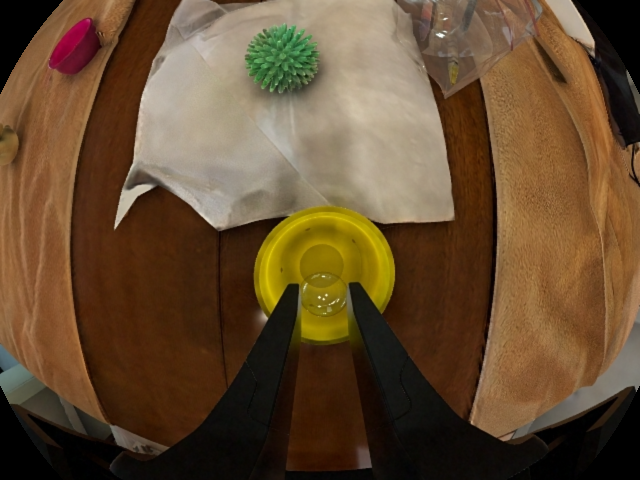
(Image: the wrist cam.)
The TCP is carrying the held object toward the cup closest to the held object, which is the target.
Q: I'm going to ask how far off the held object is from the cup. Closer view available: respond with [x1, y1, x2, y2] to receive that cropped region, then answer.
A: [190, 140, 430, 380]
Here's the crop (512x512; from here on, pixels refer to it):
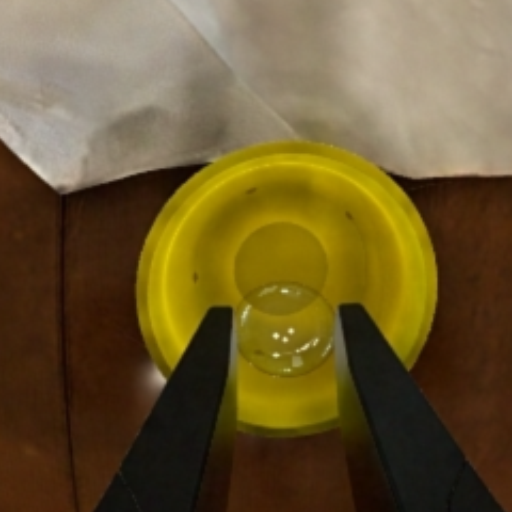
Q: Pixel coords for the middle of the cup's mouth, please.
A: (290, 297)
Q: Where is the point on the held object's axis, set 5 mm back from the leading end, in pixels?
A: (286, 335)
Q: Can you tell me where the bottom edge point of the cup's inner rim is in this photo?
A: (289, 428)
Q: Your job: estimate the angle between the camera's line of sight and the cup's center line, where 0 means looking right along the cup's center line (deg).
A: 12
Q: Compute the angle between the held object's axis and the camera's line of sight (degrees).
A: 25
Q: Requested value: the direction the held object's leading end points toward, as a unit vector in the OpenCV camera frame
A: [-0.07, -0.21, 0.98]
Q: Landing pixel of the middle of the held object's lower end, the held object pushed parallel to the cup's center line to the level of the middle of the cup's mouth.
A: (283, 319)
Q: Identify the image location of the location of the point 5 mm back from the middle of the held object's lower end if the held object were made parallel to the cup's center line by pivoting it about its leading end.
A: (286, 331)
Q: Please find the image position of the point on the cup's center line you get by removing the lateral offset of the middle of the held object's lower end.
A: (291, 301)
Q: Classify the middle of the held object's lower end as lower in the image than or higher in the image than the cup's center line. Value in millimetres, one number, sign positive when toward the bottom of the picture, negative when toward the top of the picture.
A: 4
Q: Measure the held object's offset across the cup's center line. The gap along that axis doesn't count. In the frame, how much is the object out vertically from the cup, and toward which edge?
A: 4 mm, toward the bottom edge
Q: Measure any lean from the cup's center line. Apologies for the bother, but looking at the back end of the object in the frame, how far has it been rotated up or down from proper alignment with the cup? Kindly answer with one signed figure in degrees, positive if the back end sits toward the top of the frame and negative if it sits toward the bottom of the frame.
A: -10°
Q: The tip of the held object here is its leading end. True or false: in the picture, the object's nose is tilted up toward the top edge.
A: True
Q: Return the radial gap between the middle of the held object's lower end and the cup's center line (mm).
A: 4
